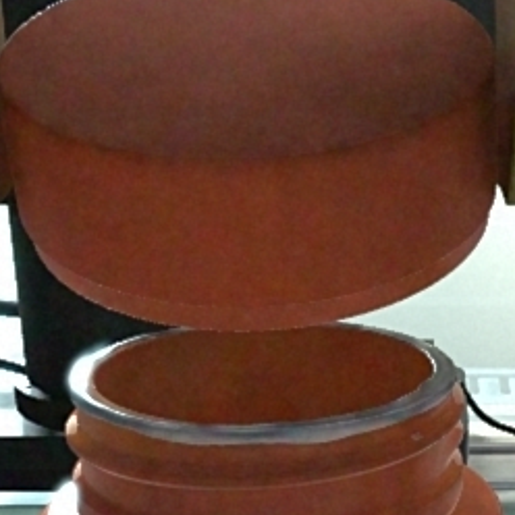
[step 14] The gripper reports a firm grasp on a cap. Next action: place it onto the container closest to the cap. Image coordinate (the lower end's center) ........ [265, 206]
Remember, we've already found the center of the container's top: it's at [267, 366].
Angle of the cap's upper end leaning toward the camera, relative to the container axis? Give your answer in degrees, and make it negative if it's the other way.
+18
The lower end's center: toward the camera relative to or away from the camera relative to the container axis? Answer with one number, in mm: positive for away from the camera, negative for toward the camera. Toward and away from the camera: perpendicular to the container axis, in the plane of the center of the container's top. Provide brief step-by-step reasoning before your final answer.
Lower end at [265, 206], container at [267, 366]
Gap along the axis ≈ 15.6 mm
Pushed straight on, it lands at [272, 341]
Its miss has a component of 25.6 px away from the camera
Scale that way ≈ 2.55 px/mm
Offset = 25.6 / 2.55 = 10.0 mm
Answer: +10.0
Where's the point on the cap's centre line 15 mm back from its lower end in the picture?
[253, 77]
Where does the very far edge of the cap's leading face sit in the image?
[257, 108]
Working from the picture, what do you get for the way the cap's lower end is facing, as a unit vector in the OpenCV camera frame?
[-0.03, 0.76, 0.64]
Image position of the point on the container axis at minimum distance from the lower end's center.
[260, 223]
